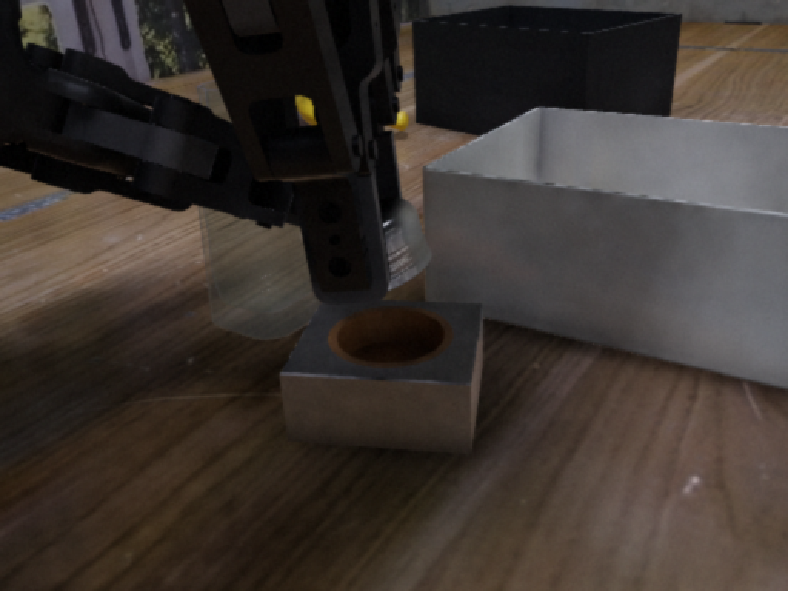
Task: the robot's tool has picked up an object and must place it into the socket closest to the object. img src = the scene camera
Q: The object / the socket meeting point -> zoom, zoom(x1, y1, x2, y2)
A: zoom(290, 180, 510, 400)
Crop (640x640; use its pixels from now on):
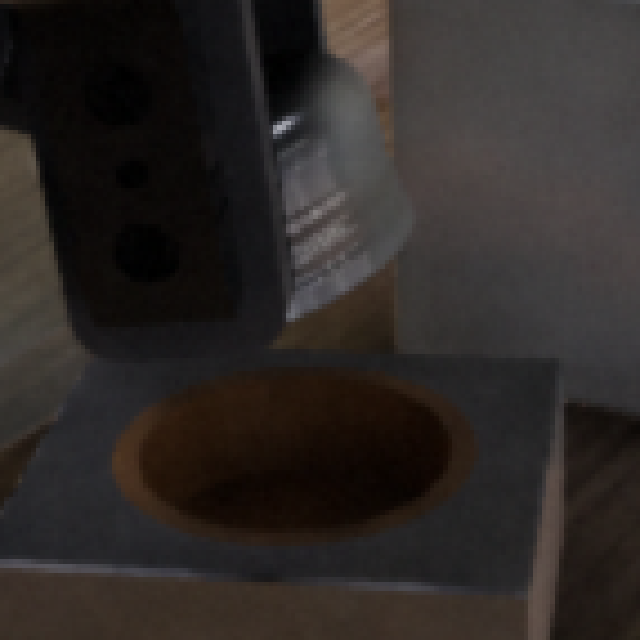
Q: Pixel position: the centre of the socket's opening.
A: (294, 449)
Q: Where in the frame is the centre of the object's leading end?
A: (270, 270)
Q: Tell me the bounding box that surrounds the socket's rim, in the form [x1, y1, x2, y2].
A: [137, 377, 450, 531]
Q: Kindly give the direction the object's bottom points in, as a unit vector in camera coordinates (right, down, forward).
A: [0.37, 0.85, 0.37]
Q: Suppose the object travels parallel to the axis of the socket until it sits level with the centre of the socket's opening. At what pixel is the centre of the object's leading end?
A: (280, 447)
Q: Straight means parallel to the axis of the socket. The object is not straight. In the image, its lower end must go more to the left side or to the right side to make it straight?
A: left
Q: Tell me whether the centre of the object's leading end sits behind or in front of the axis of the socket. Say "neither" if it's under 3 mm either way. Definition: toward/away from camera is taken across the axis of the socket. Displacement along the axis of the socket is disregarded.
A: neither
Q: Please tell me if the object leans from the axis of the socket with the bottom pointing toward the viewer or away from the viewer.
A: toward
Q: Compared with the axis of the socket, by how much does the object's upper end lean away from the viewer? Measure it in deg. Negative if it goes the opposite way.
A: +3
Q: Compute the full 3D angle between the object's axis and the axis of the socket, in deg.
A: 20°
